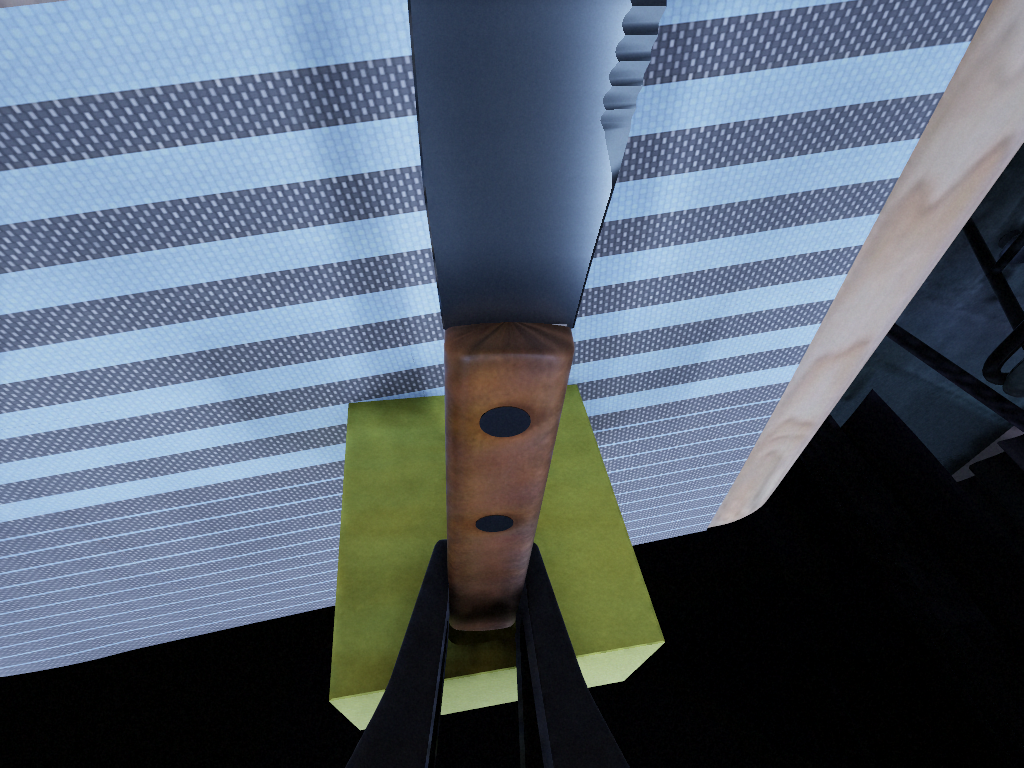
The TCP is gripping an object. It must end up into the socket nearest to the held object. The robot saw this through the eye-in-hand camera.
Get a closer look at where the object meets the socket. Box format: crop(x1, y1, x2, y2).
crop(370, 440, 600, 670)
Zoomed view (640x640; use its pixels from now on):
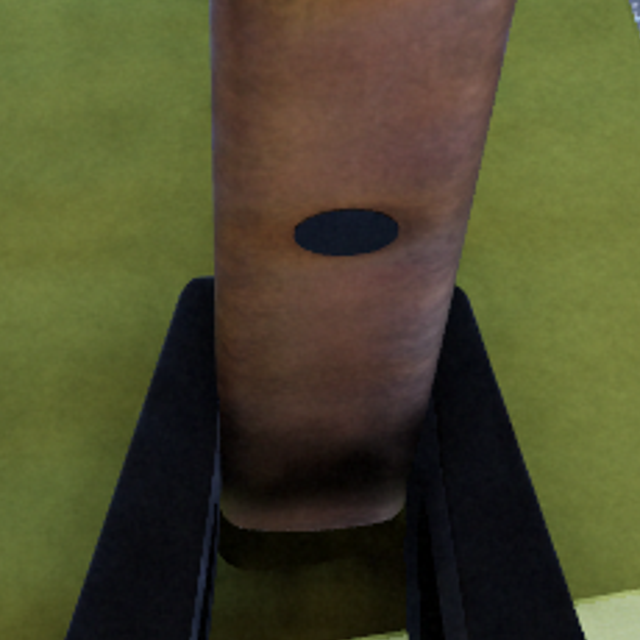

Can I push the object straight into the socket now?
Not yet. Turn the object 6° anticlockwise, as seen from its back end. Then guide it straight in.

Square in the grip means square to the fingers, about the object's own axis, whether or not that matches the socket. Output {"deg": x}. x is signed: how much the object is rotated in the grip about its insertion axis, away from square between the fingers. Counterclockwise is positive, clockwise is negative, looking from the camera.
{"deg": 2}

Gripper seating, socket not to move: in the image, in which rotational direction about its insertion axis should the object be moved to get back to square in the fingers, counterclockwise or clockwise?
Clockwise
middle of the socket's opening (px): (326, 463)
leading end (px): (309, 470)
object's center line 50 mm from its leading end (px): (330, 231)
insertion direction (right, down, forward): [-0.07, 0.67, 0.74]
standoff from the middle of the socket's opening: 3.9 mm
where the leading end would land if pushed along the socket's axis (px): (308, 483)
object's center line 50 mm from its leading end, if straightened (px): (326, 217)
